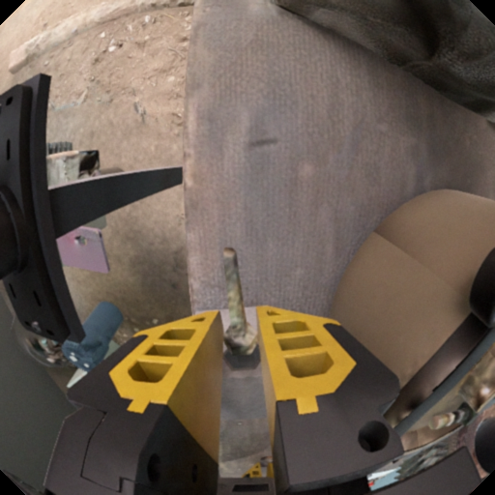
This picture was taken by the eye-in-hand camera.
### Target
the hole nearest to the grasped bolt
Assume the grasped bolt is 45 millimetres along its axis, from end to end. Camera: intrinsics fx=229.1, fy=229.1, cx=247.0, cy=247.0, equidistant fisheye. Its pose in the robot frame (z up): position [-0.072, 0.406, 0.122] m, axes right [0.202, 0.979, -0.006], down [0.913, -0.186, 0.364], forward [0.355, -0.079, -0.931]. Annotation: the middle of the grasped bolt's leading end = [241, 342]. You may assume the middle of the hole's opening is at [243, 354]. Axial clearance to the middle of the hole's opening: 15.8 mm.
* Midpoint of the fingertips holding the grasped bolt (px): [240, 320]
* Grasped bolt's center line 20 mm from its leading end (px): [234, 310]
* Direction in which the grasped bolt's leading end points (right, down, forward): [0.11, 0.88, 0.47]
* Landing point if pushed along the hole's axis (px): [245, 365]
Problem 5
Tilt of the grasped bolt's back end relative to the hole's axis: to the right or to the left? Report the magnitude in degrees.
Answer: 1 degree left
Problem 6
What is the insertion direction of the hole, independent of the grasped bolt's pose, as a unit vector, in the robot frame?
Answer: [1.00, -0.10, 0.00]
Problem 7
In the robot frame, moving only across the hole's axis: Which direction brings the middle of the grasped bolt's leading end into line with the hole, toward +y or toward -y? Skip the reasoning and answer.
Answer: -y
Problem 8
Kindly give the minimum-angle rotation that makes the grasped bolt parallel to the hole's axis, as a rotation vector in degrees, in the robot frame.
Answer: [-1, -7, 0]
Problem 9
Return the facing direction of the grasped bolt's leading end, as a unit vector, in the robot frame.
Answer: [0.99, -0.09, -0.11]
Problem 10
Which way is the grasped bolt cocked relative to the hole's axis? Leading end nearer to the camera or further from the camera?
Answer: Further
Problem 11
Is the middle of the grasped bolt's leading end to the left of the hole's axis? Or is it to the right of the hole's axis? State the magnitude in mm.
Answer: 0.1 mm right
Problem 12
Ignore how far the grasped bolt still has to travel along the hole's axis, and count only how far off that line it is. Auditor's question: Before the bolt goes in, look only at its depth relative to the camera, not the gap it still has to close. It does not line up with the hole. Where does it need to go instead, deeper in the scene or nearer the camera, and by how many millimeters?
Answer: Deeper in the scene, 7.1 mm
